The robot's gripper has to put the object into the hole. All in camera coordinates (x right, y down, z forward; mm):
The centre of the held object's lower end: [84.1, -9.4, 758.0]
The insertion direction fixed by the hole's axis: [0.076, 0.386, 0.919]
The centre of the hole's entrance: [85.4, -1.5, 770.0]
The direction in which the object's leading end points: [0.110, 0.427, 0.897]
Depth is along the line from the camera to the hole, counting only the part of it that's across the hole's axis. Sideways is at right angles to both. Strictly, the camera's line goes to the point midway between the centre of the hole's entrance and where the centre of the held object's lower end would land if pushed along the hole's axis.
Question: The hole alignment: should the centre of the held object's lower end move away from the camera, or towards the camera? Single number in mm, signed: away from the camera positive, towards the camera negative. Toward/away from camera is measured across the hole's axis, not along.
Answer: -3
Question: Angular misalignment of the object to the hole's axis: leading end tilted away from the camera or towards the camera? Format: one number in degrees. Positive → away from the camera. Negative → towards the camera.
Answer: -2
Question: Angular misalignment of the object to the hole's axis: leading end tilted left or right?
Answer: right
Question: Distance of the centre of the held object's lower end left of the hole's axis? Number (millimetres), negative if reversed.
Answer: 0
